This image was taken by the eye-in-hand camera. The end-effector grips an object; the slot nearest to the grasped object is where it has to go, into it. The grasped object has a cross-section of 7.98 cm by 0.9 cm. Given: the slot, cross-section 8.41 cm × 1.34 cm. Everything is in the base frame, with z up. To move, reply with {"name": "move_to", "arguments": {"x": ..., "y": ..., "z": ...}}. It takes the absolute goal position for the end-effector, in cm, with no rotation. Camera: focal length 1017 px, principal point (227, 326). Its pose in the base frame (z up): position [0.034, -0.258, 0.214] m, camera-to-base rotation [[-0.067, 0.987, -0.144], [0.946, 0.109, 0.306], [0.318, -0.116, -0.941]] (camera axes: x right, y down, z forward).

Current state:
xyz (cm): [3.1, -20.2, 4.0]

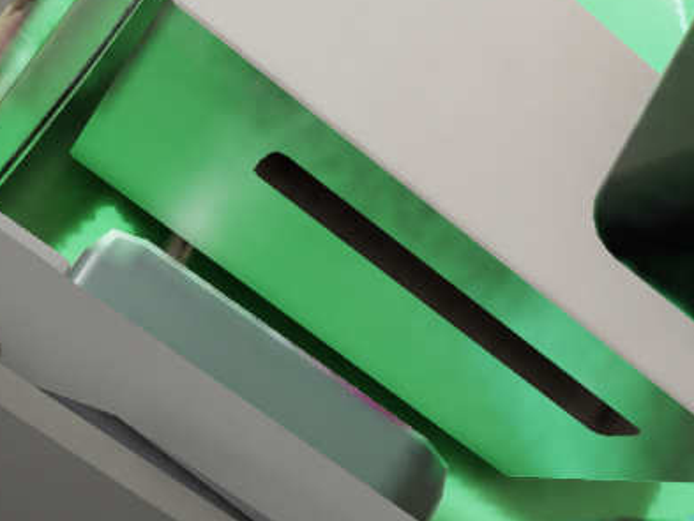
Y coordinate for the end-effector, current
-20.2
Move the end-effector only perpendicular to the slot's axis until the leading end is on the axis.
{"name": "move_to", "arguments": {"x": 3.9, "y": -18.7, "z": 5.6}}
